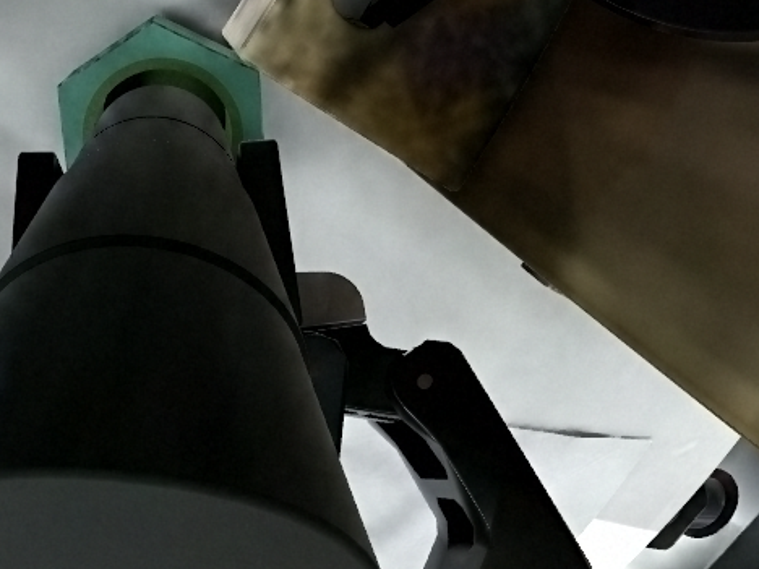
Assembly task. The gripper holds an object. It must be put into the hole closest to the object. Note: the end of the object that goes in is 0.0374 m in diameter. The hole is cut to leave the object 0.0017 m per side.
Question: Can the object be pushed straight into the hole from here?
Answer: Yes. It's lined up and straight, so guide it straight in.
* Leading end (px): x=159, y=150
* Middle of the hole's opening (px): x=162, y=137
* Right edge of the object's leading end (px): x=226, y=150
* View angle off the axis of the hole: 14°
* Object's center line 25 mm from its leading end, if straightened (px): x=156, y=178
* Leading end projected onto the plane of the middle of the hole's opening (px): x=160, y=140
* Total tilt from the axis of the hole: 2°
